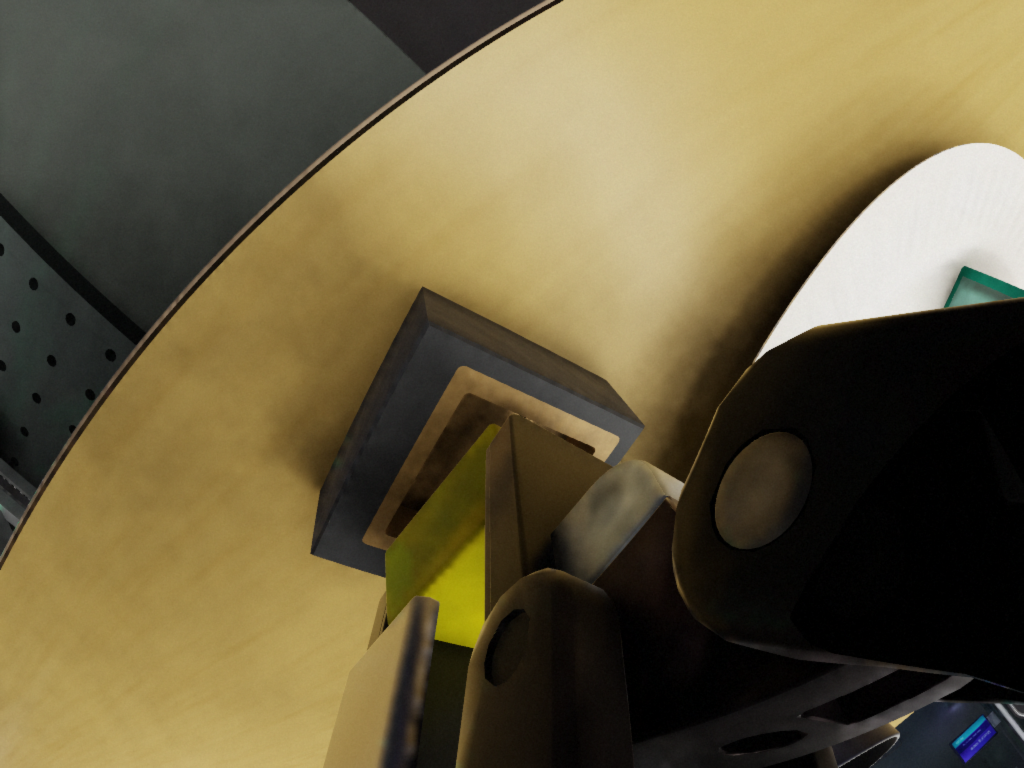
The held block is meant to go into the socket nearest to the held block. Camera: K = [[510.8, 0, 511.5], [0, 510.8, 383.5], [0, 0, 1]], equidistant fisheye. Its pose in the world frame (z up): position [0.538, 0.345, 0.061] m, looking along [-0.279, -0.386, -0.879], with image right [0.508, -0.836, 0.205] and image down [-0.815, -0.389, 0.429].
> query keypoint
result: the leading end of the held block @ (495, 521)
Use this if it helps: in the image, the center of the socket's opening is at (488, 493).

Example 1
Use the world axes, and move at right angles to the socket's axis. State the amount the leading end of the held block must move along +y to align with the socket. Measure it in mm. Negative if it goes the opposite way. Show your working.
Move right ≈ 0.1 mm, along [0.67, -0.74, 0.00]
Move to the far side ≈ -2.0 mm, along [-0.74, -0.67, 0.00]
y: 0.1 × -0.74 + -2.0 × -0.67 = 1.3 mm
So: 1.3
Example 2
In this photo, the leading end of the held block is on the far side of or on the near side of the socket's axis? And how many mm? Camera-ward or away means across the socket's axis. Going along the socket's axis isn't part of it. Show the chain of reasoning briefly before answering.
Leading end at (495, 521), socket at (488, 493)
Gap along the axis ≈ 5.5 mm
Pushed straight in, it lands at (490, 502)
Its miss has a component of 8.6 px to the far side
Scale that way ≈ 4.28 px/mm
Offset = 8.6 / 4.28 = 2.0 mm
So: 2.0 mm to the far side
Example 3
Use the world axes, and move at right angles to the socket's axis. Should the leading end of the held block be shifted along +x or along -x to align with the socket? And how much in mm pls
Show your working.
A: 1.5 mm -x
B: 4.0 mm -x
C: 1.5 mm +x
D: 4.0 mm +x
Move right ≈ 0.1 mm, along [0.67, -0.74, 0.00]
Move to the far side ≈ -2.0 mm, along [-0.74, -0.67, 0.00]
x: 0.1 × 0.67 + -2.0 × -0.74 = 1.5 mm
So: C
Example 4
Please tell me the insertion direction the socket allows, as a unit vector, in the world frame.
[0.00, 0.00, -1.00]
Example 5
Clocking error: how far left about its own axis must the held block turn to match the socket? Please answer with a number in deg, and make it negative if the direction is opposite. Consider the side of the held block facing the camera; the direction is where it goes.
7
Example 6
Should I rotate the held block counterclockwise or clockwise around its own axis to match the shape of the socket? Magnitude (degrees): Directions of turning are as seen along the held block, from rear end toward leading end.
7 deg counterclockwise
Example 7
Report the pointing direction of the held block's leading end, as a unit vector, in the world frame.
[0.00, 0.00, -1.00]
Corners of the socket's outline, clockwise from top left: (466, 391), (597, 448), (506, 570), (383, 533)
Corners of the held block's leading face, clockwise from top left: (491, 419), (607, 486), (499, 597), (383, 551)
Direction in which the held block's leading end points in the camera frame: [-0.20, -0.43, 0.88]
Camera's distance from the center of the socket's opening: 9.2 cm
